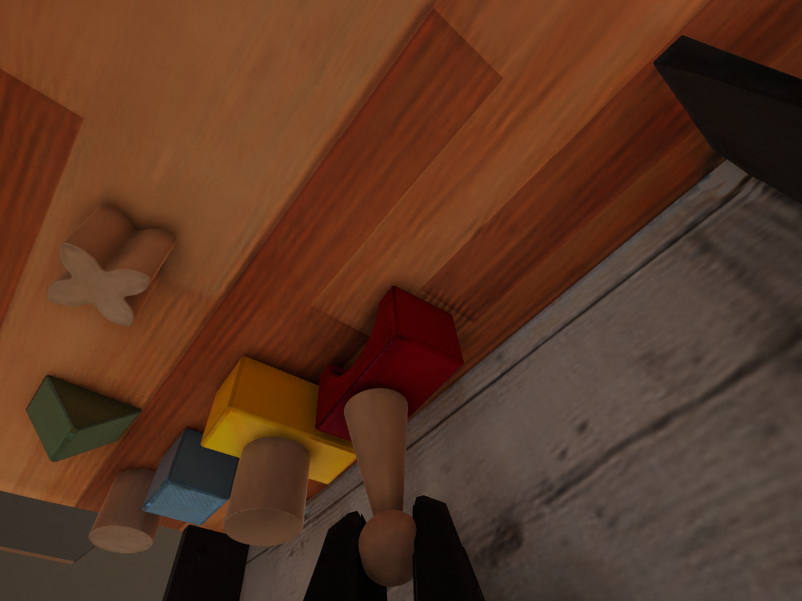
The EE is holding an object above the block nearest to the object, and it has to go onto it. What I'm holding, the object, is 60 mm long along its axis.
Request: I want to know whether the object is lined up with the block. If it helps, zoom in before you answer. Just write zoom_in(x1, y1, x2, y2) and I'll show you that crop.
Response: zoom_in(160, 191, 570, 601)
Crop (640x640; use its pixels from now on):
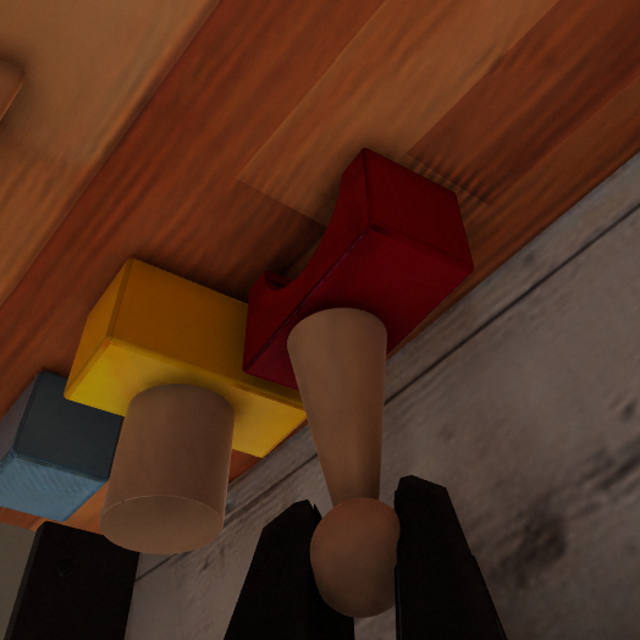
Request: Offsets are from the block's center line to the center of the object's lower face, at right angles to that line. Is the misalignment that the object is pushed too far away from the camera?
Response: Yes
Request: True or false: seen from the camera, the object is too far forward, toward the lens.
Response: False
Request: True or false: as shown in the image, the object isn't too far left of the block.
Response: False
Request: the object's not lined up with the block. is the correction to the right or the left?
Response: to the right
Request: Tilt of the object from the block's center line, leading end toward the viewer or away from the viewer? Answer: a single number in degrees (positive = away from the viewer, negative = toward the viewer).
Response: -1
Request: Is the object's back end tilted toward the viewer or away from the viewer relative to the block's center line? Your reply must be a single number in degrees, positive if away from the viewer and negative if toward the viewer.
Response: 1
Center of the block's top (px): [352, 325]
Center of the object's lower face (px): [337, 339]
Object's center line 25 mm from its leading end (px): [348, 433]
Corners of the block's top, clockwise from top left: [370, 223], [477, 272], [338, 405], [239, 374]
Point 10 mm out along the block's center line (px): [354, 359]
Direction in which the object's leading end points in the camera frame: [-0.14, -0.63, 0.76]
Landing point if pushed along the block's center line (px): [336, 331]
